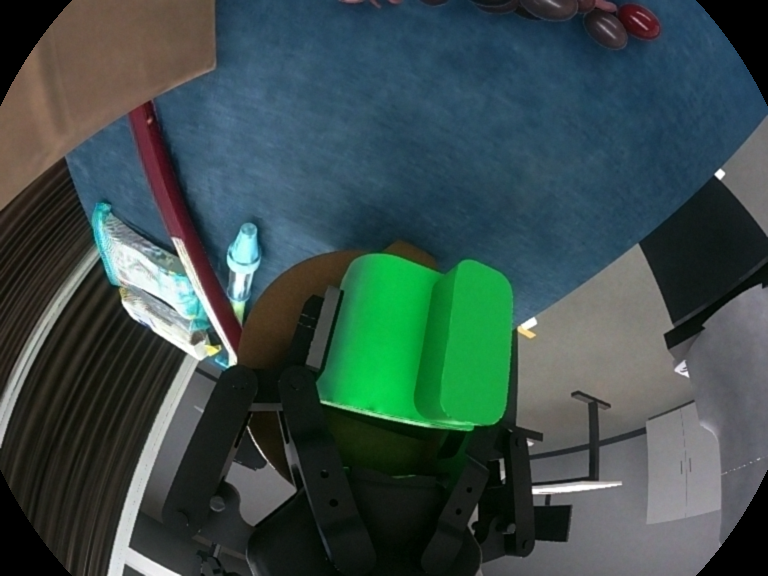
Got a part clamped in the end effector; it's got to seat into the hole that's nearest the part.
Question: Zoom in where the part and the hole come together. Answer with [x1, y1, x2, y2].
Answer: [240, 220, 510, 490]
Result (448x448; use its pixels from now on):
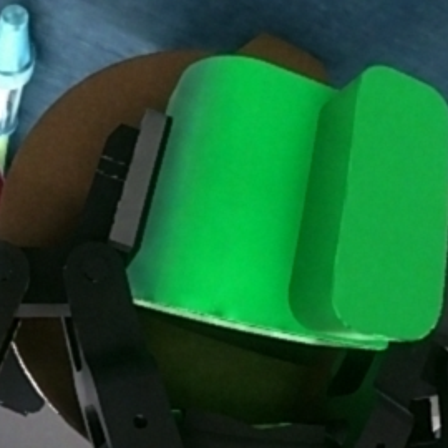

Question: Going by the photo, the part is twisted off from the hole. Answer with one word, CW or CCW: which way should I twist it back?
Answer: CW

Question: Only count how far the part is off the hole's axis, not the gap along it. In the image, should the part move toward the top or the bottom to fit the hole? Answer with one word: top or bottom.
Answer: bottom

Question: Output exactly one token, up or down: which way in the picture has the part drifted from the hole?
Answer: up

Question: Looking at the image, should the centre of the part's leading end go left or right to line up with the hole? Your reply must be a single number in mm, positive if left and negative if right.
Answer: -5.2

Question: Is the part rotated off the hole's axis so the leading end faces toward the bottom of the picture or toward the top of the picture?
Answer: Up

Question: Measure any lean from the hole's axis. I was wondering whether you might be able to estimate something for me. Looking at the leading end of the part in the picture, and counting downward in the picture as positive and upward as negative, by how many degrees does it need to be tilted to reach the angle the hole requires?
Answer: +9.5°

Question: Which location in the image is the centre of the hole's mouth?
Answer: (246, 246)

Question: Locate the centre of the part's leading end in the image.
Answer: (241, 223)

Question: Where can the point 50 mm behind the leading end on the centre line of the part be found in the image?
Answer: (323, 181)

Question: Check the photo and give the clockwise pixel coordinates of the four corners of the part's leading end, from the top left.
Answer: (169, 98), (344, 159), (314, 344), (111, 296)

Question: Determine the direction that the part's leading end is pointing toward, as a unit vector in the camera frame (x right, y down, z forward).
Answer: [-0.33, 0.37, 0.87]

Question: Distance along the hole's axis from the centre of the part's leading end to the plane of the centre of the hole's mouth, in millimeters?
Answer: 7.4 mm

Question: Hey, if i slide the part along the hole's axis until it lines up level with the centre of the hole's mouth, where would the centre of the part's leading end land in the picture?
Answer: (231, 230)

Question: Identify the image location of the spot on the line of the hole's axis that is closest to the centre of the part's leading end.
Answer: (257, 239)
